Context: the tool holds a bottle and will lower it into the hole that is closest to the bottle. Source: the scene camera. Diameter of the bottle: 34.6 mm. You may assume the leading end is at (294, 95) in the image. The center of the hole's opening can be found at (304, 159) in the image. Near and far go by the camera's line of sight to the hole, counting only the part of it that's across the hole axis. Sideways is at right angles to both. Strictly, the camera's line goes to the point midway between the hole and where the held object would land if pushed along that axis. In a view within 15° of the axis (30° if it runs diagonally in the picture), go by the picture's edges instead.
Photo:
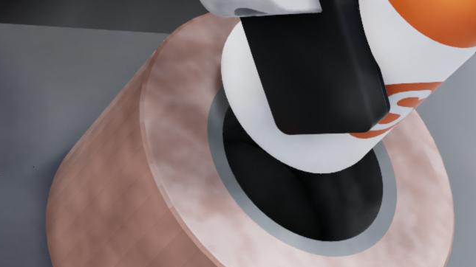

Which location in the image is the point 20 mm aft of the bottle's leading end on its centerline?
(353, 45)

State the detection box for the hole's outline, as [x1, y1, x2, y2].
[222, 80, 382, 241]

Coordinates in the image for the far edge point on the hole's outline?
(347, 114)

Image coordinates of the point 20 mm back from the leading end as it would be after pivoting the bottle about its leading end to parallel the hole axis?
(350, 37)

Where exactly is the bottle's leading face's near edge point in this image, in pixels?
(247, 141)

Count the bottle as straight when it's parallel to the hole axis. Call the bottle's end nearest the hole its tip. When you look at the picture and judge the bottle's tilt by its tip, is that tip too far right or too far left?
The tip is too far left.

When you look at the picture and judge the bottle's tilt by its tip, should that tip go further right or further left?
The tip should go further right.

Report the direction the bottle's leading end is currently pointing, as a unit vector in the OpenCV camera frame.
[-0.55, 0.40, 0.73]

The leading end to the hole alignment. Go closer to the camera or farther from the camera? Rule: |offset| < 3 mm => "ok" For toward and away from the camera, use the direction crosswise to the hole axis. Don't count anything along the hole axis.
Closer

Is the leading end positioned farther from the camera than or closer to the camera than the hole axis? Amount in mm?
7 mm farther

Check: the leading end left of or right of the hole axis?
Left

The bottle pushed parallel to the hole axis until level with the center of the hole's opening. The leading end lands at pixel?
(285, 104)

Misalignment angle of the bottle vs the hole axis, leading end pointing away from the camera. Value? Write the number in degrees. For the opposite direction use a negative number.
+2

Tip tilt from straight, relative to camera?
2° away from the camera.

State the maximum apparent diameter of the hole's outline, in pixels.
186

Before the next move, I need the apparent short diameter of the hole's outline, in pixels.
129
